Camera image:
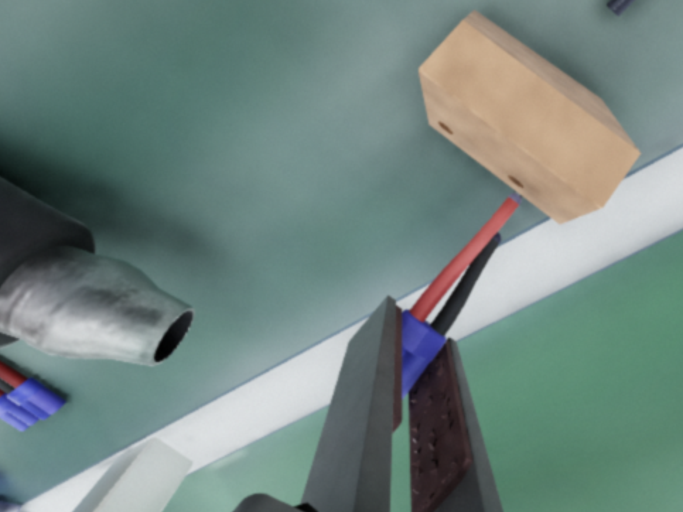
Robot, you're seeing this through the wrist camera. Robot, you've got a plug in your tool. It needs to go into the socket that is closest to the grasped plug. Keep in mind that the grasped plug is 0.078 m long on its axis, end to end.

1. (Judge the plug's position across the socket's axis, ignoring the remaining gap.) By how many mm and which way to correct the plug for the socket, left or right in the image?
3.7 mm left
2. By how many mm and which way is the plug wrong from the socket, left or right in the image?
3.7 mm right
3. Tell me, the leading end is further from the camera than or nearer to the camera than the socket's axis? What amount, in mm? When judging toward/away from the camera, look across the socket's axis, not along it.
Hard to tell from this view: somewhere between 11.0 mm nearer and 1.0 mm nearer. A closer look or another angle would help.
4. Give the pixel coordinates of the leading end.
(518, 194)
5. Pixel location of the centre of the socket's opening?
(515, 181)
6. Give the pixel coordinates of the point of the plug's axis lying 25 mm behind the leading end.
(476, 251)
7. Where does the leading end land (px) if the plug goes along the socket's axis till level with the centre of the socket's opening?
(524, 186)
